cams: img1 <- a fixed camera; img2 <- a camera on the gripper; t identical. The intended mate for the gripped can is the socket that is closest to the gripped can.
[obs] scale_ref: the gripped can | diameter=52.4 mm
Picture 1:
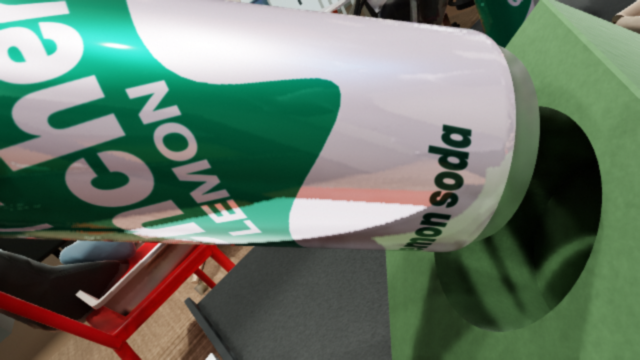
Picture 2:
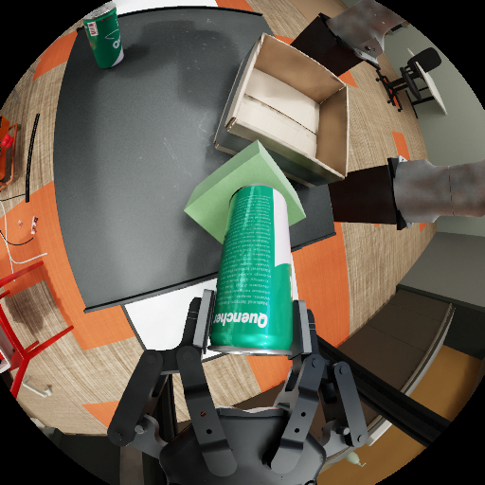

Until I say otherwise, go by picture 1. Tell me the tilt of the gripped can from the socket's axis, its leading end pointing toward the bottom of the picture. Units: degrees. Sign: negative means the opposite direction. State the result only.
-12

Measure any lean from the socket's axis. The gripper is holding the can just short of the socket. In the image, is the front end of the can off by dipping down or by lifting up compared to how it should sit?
up
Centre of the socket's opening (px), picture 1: (493, 213)
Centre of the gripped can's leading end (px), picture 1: (472, 146)
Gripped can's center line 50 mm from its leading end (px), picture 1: (270, 131)
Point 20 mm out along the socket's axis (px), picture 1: (423, 194)
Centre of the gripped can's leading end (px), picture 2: (258, 202)
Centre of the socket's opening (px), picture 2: (255, 208)
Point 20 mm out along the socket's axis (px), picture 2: (255, 219)
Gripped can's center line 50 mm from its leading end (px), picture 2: (256, 244)
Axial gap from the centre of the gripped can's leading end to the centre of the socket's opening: 0.011 m
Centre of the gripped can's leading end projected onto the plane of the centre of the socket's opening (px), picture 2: (258, 196)
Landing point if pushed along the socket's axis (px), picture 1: (510, 158)

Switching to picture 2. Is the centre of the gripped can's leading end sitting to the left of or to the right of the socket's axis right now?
Right

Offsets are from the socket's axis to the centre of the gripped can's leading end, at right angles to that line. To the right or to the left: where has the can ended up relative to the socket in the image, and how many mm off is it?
To the right, 4 mm
